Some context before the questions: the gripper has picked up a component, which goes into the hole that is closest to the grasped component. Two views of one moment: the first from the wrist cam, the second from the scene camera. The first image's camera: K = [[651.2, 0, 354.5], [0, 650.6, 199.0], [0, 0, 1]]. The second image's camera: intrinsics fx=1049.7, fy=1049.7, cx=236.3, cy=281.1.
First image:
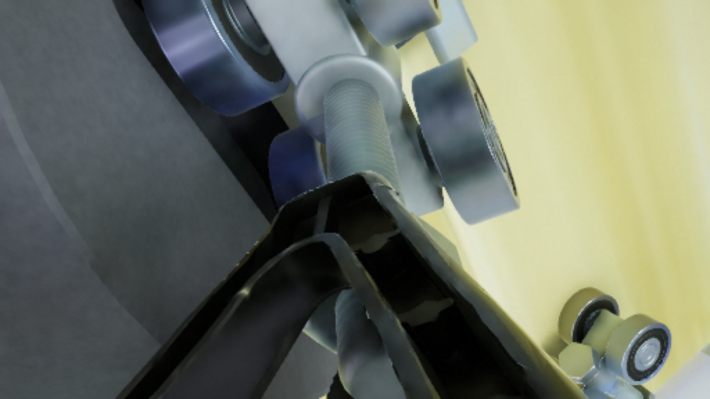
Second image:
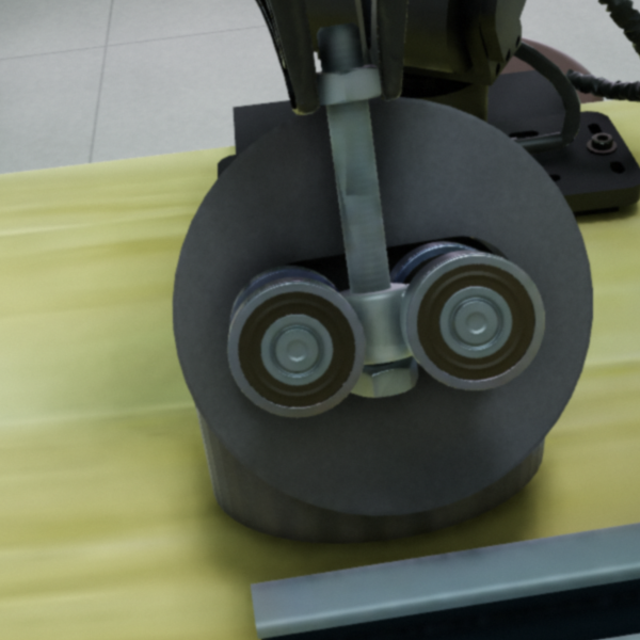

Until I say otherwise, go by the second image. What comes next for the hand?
Move the component 0.57 cm right. Then slide it straight in.
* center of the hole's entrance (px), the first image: [236, 107]
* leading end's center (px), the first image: [255, 127]
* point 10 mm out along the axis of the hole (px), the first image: [275, 89]
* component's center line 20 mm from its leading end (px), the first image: [336, 91]
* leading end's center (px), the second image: [365, 312]
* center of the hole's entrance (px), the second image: [383, 310]
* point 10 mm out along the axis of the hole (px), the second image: [389, 314]
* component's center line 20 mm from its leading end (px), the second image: [373, 321]
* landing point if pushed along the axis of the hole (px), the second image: [364, 311]
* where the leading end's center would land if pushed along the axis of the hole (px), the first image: [250, 129]
